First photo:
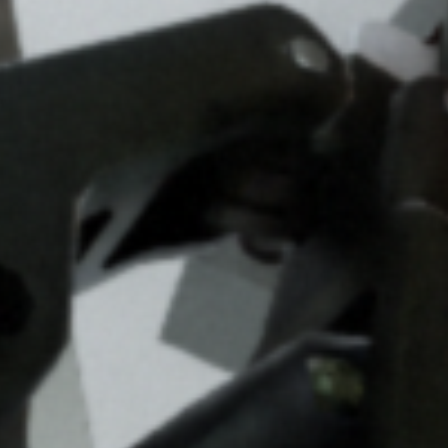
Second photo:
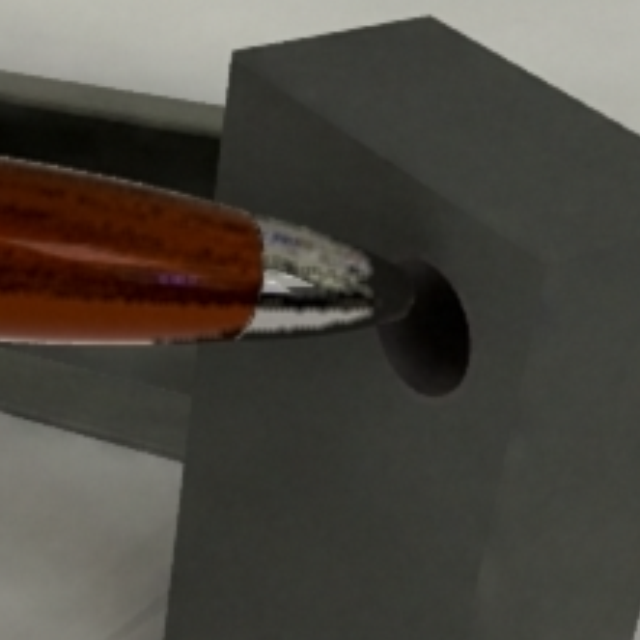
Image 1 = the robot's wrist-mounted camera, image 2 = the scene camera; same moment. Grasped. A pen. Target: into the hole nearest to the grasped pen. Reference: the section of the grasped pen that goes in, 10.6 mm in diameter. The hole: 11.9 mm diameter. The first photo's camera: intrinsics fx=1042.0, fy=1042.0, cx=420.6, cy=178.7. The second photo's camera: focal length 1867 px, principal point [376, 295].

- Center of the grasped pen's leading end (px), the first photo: [261, 243]
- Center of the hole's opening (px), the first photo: [266, 244]
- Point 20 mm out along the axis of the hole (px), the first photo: [297, 167]
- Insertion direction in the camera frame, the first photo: [-0.37, 0.75, 0.55]
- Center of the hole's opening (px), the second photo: [421, 328]
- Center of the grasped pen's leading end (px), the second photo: [405, 294]
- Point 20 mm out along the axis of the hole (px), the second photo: [225, 390]
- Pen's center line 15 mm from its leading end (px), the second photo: [235, 276]
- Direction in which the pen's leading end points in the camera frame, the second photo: [0.87, 0.09, 0.49]
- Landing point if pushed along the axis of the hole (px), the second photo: [435, 285]
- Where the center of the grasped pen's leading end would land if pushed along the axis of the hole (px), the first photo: [256, 255]
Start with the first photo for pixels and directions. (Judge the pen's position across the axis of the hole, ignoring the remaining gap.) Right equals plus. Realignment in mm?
1 mm
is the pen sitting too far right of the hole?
no
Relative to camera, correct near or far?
Far
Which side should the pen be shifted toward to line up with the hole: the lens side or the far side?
the far side
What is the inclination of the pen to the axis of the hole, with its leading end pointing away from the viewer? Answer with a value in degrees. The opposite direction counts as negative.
13.6
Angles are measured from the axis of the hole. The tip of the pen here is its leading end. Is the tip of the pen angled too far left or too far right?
Too far left
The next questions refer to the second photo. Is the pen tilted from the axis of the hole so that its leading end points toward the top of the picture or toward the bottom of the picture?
Down
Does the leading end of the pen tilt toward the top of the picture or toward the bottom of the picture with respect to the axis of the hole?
Down
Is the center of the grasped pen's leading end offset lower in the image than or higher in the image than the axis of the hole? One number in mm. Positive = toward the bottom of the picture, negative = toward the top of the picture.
-3
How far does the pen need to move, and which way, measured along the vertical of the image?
3 mm toward the bottom
